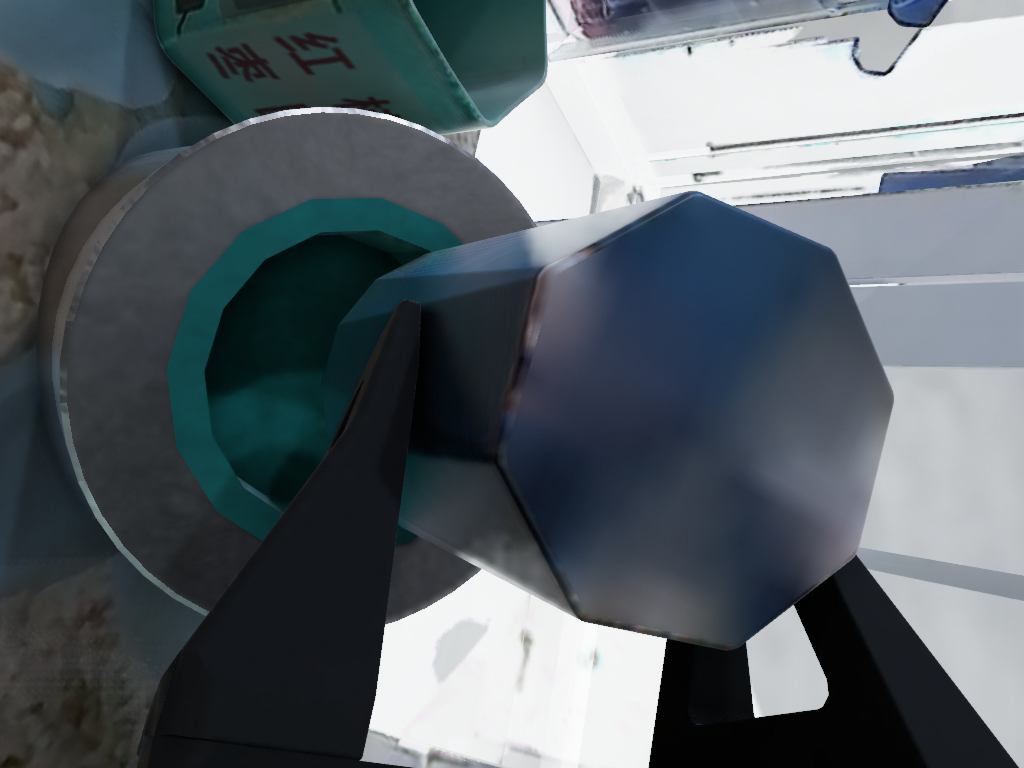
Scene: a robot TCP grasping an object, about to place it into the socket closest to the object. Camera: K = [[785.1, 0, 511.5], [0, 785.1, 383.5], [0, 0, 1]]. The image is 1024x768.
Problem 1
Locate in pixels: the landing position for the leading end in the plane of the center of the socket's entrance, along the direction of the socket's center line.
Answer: (448, 389)
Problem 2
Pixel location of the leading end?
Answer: (467, 394)
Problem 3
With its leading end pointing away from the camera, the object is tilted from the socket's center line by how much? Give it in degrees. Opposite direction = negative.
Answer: 13.5
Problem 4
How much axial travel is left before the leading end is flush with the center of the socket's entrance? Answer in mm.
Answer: 11.4 mm
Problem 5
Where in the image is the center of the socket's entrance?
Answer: (362, 381)
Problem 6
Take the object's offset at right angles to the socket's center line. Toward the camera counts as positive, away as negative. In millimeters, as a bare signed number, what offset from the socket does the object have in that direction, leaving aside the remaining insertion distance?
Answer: -25.5
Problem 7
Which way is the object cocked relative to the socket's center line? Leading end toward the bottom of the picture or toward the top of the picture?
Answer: Down
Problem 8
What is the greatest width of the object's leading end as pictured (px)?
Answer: 289 px
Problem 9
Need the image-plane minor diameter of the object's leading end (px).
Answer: 272 px
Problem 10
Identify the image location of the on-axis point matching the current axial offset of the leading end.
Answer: (379, 387)
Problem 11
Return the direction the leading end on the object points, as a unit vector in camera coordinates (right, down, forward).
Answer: [-0.34, -0.02, 0.94]
